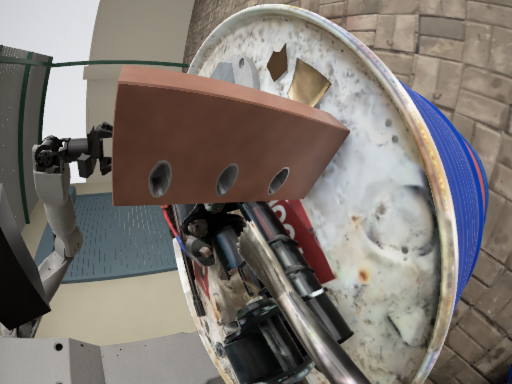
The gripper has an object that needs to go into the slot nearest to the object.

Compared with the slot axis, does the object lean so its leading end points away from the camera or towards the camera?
Away

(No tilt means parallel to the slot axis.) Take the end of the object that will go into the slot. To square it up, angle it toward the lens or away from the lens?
Toward the lens
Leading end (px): (244,235)
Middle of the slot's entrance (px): (226,180)
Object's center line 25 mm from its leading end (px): (276,284)
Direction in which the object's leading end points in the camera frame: [-0.45, -0.53, 0.71]
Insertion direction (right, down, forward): [-0.41, -0.71, 0.58]
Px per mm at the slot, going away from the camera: 1.4
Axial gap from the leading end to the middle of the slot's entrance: 30 mm
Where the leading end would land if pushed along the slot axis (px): (220,183)
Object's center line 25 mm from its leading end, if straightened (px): (272,292)
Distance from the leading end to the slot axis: 3 mm
